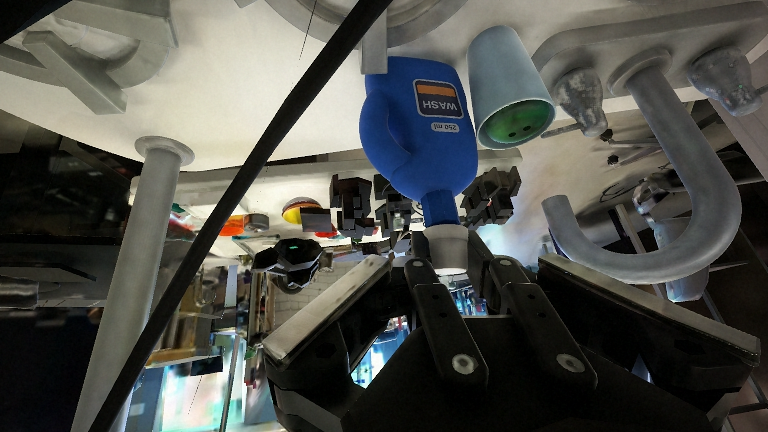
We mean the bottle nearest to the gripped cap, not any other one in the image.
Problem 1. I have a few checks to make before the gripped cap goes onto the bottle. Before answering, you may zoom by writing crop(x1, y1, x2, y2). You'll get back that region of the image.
crop(410, 190, 510, 290)
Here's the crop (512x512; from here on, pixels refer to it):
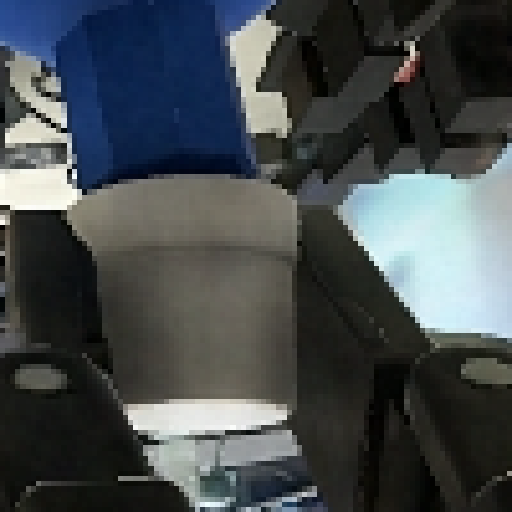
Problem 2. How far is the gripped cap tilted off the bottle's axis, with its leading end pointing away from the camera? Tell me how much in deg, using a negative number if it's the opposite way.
-1
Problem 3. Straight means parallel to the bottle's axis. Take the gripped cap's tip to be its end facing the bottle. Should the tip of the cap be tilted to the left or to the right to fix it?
The tip should be tilted to the left.
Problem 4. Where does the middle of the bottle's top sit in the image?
[169, 184]
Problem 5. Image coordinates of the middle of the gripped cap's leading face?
[178, 210]
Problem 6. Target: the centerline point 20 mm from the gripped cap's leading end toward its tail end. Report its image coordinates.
[190, 390]
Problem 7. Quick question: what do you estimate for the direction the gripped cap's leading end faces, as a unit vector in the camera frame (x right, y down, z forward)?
[0.01, -0.94, 0.35]
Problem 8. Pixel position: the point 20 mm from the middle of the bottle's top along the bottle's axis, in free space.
[205, 358]
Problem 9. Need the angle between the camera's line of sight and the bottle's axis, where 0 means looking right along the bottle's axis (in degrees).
71°
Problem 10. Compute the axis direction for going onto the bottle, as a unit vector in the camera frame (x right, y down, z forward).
[-0.11, -0.91, 0.39]
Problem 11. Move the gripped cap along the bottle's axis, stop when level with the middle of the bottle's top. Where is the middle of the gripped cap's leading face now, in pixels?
[172, 182]
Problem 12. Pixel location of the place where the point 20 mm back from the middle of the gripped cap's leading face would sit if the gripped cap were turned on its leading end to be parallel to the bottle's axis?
[214, 386]
